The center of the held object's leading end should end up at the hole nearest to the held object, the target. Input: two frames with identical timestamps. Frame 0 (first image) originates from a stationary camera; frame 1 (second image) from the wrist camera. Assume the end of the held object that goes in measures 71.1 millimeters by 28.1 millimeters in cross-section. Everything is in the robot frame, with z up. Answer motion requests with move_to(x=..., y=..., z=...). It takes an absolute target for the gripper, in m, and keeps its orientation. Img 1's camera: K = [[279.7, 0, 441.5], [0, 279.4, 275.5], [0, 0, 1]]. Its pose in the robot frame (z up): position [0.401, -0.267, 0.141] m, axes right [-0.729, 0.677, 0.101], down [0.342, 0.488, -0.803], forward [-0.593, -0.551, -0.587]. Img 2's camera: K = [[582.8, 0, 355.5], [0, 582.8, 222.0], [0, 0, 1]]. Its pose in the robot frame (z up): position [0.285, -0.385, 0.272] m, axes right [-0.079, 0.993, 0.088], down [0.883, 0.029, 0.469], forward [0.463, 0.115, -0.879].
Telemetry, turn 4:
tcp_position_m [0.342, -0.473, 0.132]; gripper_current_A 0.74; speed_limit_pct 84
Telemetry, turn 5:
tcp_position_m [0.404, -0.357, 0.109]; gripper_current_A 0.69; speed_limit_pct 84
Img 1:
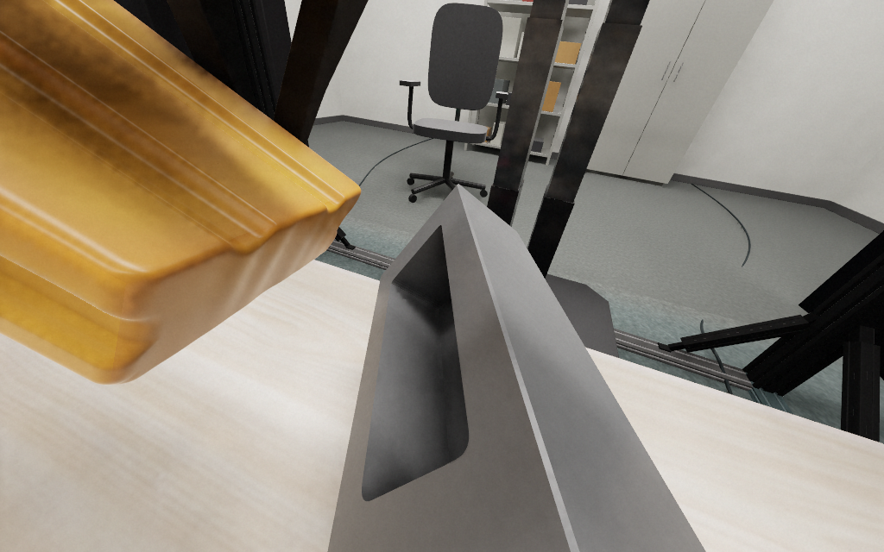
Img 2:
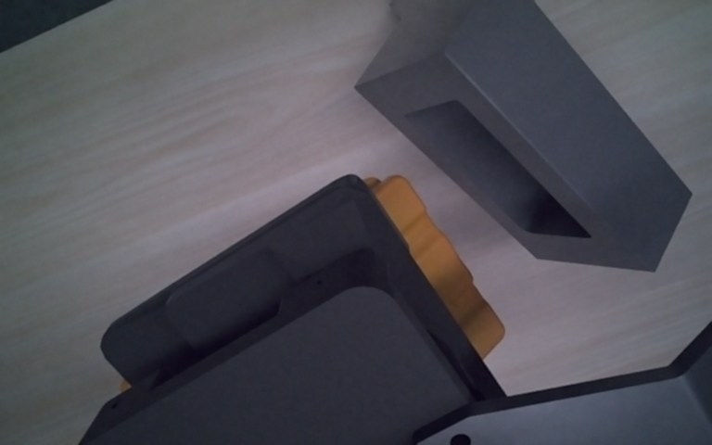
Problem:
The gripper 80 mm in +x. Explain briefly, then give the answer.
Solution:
Now at [0.404, -0.357, 0.109]
Move by [0.080, 0.000, 0.000]
x: 0.404 + 0.080 = 0.484
y: -0.357 + 0.000 = -0.357
z: 0.109 + 0.000 = 0.109
Answer: move_to(x=0.484, y=-0.357, z=0.109)
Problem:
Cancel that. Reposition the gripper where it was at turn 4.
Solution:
move_to(x=0.342, y=-0.473, z=0.132)
